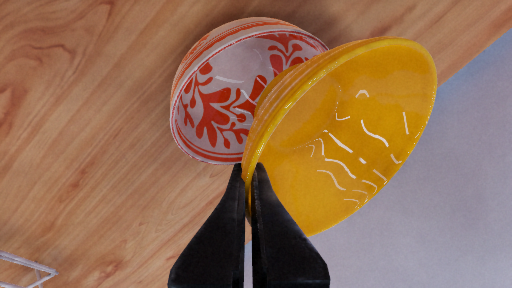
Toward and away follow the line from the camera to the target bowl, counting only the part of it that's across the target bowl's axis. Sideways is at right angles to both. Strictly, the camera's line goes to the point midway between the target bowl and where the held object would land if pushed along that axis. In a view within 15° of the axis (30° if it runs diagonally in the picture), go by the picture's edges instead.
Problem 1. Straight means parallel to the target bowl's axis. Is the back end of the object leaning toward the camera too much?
Yes
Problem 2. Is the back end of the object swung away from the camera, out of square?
No
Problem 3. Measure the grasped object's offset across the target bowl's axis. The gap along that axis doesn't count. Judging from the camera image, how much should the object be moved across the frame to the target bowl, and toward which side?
19.6 mm toward the left
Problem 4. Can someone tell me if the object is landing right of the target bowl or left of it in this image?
It's landing right of it.
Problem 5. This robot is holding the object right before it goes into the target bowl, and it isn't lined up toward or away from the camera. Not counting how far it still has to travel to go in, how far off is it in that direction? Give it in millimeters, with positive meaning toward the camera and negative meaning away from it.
+10.0 mm
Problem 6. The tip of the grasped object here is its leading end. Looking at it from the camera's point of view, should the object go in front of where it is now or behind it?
behind
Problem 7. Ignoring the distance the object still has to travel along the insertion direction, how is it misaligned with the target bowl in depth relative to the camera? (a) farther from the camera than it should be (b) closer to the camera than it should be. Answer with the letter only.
b
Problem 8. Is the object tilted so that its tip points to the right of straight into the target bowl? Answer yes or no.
no
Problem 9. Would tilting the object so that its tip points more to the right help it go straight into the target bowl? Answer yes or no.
yes
